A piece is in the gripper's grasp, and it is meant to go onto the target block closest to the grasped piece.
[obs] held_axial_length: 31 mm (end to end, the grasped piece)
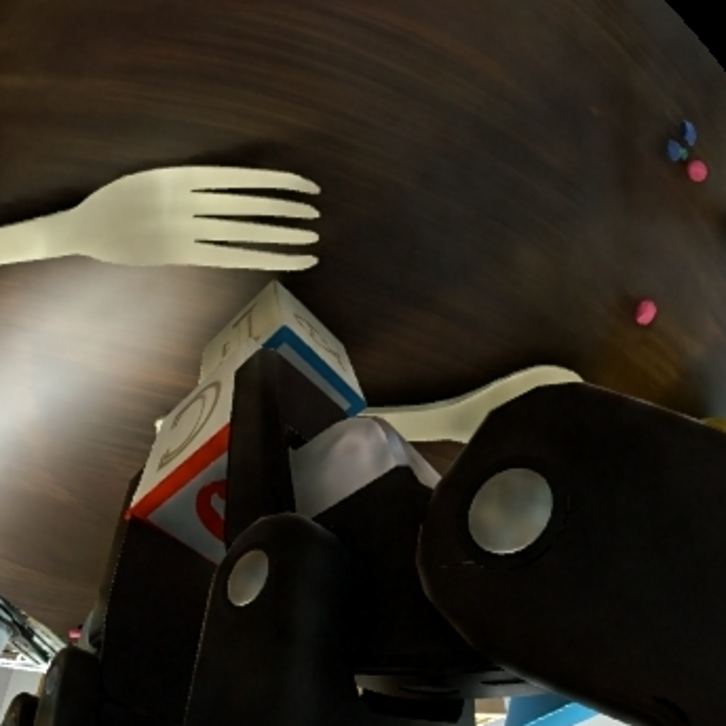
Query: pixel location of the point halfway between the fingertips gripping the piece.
(233, 445)
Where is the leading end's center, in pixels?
(253, 422)
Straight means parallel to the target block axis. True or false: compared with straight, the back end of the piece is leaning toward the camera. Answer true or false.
true
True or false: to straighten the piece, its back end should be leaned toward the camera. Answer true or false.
false
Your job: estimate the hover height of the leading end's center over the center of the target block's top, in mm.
3.4 mm
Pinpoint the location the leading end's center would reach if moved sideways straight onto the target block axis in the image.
(282, 418)
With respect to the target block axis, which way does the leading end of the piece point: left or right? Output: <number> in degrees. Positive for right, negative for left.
3
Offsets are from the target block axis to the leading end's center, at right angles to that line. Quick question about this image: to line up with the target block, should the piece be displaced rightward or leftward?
It should be displaced rightward.
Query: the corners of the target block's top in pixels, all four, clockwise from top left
(191, 411), (285, 324), (371, 407), (279, 474)
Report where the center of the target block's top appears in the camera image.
(282, 408)
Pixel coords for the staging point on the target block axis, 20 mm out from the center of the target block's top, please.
(286, 471)
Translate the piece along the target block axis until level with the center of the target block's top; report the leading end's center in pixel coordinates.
(254, 413)
